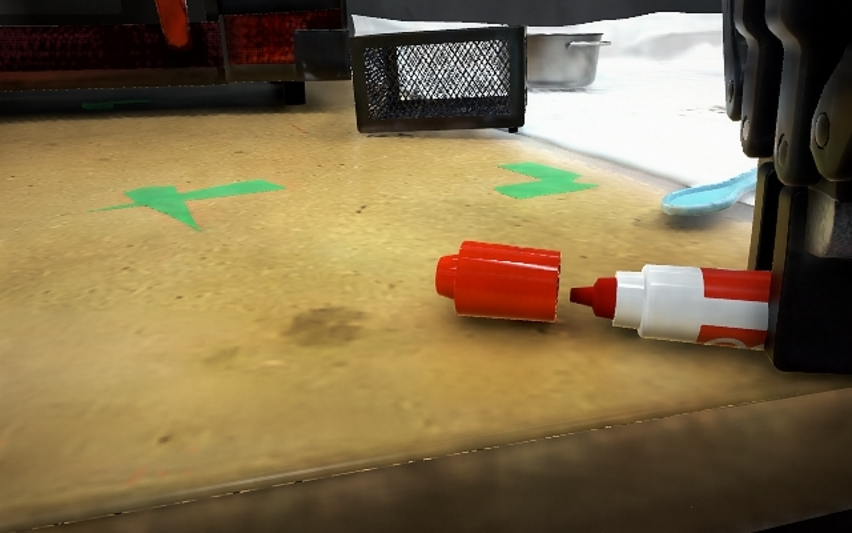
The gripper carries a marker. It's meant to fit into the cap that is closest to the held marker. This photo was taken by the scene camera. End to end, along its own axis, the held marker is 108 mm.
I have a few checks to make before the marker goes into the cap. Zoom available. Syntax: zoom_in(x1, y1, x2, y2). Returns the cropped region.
zoom_in(540, 200, 730, 390)
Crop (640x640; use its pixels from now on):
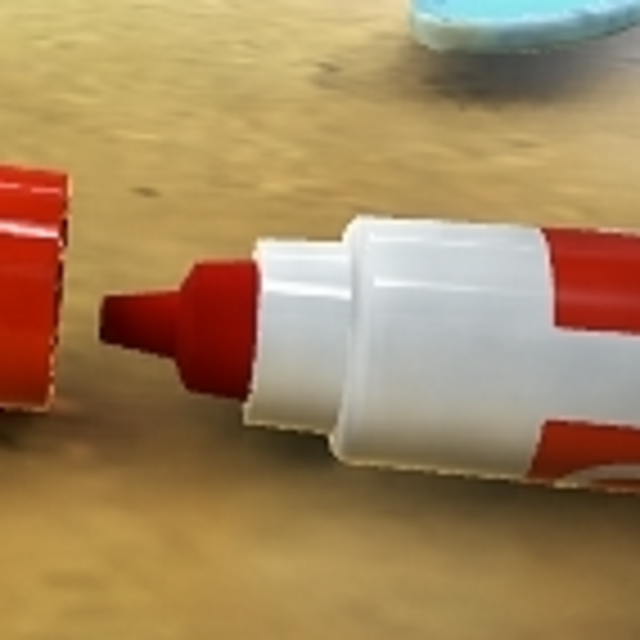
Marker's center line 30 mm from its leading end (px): (570, 357)
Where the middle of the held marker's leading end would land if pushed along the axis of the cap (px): (58, 314)
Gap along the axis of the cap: 3 mm
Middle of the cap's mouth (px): (59, 291)
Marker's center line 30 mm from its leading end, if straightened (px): (570, 363)
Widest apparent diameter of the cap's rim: 197 px
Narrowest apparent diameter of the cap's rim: 5 px
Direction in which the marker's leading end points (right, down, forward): [-0.97, -0.07, 0.23]
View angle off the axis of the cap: 89°
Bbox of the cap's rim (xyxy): [50, 193, 68, 389]
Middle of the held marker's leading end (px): (100, 318)
